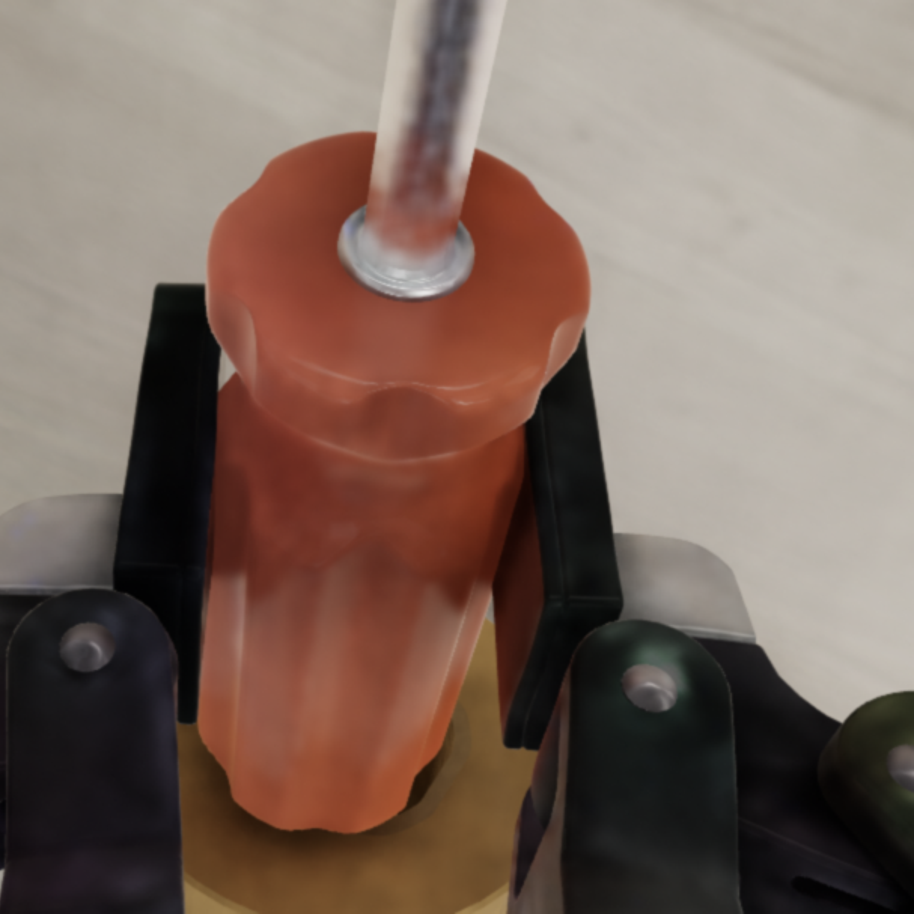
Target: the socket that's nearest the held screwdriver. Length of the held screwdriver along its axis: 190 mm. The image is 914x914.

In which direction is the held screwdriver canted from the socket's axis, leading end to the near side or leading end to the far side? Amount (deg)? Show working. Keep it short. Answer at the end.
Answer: If it were straight, the held screwdriver would be seen about 39° from end-on
It's seen about 26° from end-on
Its tail end leans 39 - 26 = 13° to the near side, so its leading end points to the far side
Final answer: 13° to the far side
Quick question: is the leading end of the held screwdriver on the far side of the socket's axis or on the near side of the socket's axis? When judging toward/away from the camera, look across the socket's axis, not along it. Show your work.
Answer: Leading end at [318, 732], socket at [336, 722]
Gap along the axis ≈ 5.6 mm
Pushed straight in, it lands at [313, 760]
Its miss has a component of 42.7 px to the near side
Scale that way ≈ 6.26 px/mm
Offset = 42.7 / 6.26 = 6.8 mm
Final answer: near side
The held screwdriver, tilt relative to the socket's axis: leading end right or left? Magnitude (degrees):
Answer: 0°
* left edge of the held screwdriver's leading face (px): [212, 710]
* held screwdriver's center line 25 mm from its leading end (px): [335, 633]
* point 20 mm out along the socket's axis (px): [357, 616]
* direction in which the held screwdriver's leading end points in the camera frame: [-0.05, 0.60, 0.80]
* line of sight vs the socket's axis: 39°
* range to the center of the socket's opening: 19.0 cm
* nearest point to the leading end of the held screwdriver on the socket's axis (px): [341, 694]
